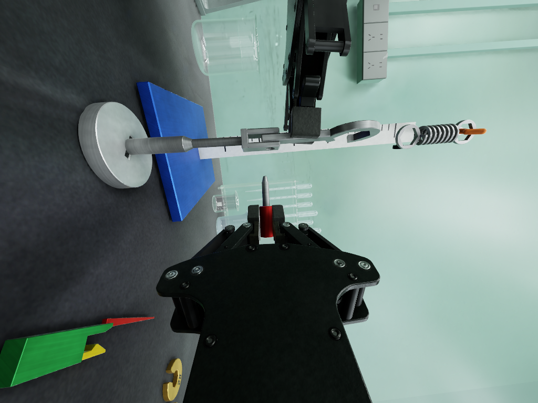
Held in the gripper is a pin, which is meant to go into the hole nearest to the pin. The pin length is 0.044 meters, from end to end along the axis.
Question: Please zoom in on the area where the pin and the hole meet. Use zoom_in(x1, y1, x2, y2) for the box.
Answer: zoom_in(200, 130, 300, 230)
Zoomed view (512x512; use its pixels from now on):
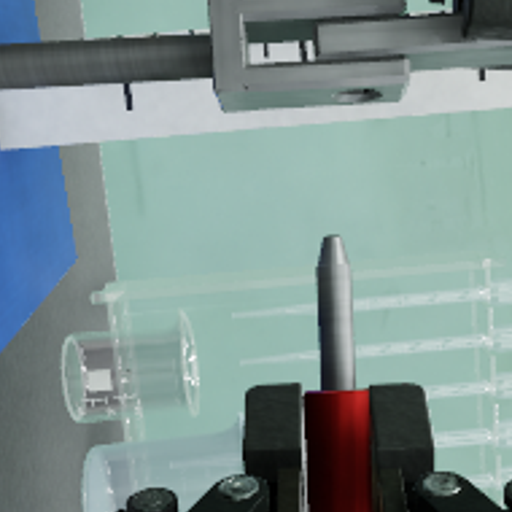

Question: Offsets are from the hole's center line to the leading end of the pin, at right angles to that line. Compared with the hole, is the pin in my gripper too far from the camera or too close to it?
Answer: It's too far from the camera.

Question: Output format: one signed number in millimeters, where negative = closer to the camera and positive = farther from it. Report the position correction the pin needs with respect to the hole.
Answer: -4.1

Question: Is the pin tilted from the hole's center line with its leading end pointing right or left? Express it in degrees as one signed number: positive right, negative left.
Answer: +1

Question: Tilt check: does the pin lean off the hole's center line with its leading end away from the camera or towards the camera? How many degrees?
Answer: 1° away

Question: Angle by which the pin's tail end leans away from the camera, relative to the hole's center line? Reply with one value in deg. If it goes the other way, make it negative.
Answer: -1
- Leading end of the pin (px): (332, 236)
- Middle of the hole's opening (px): (357, 95)
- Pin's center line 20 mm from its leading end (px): (338, 377)
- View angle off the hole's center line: 76°
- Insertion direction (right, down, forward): [-0.06, -1.00, -0.01]
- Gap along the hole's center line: 18.5 mm
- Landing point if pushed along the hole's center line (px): (324, 104)
